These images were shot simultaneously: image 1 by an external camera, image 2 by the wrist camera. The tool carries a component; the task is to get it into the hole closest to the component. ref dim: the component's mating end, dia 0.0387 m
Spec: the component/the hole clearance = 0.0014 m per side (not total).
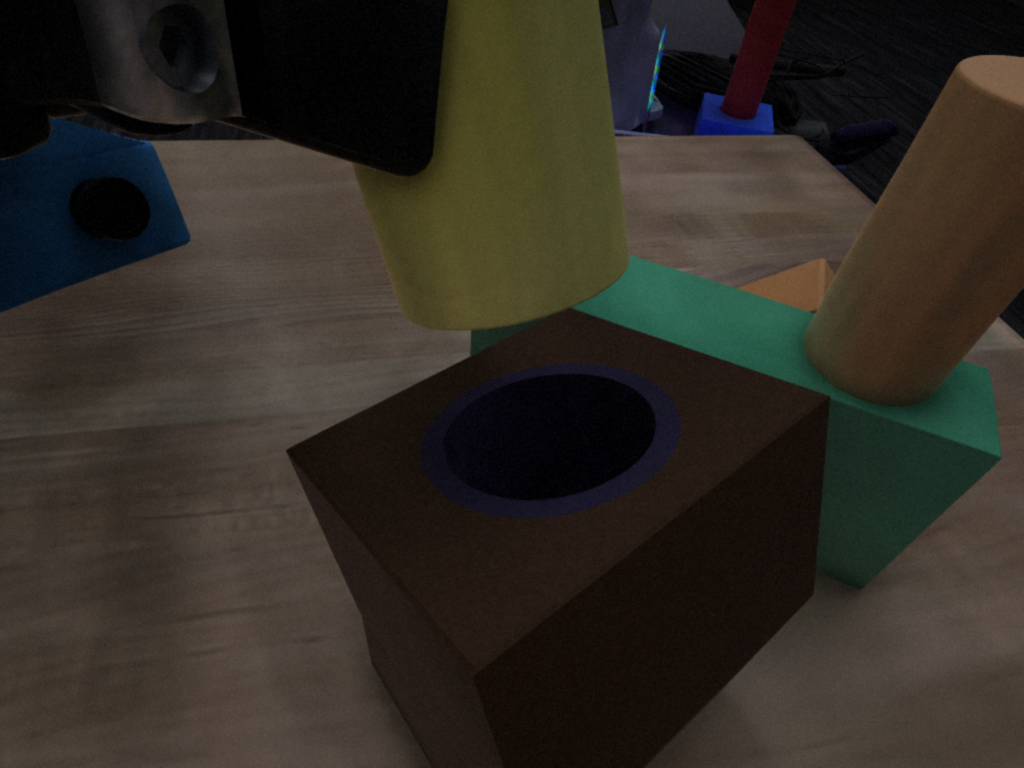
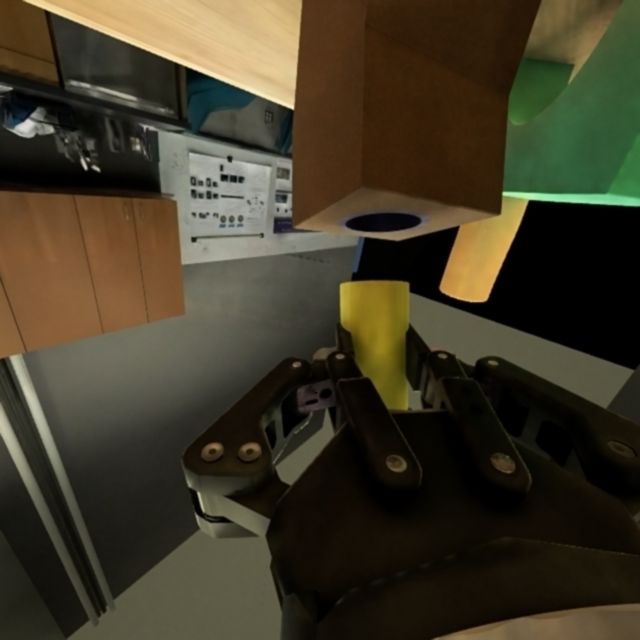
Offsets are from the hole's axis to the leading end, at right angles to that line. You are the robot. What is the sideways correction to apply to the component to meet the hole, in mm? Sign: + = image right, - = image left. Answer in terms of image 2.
+4 mm
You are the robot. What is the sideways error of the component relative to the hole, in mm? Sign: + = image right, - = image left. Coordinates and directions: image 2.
-4 mm
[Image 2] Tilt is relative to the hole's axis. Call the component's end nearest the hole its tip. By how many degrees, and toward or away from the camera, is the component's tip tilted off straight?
3 degrees, away from the camera.
